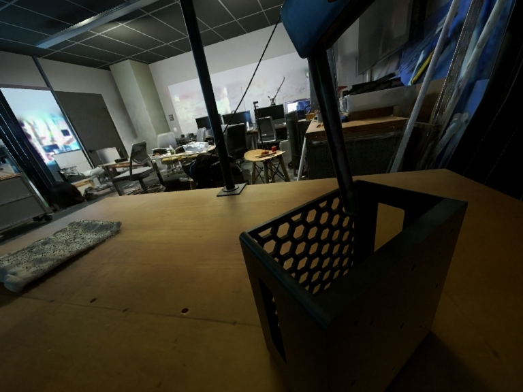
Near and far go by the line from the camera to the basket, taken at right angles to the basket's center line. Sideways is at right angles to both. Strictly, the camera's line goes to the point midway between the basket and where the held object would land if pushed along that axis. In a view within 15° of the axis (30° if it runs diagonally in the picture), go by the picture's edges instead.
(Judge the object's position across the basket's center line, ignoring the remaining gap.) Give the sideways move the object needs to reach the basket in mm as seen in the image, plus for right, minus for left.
-4 mm

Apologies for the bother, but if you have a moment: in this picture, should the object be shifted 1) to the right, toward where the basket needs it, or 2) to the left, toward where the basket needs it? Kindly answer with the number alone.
2

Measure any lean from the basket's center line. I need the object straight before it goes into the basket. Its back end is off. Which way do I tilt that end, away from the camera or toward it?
Away from the camera.

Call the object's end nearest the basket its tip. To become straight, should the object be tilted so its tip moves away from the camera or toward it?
It should be tilted so its tip moves toward the camera.

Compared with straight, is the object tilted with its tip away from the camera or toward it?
It's tilted with its tip away from the camera.

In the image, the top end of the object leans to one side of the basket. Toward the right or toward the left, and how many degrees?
Toward the left, 10.2°
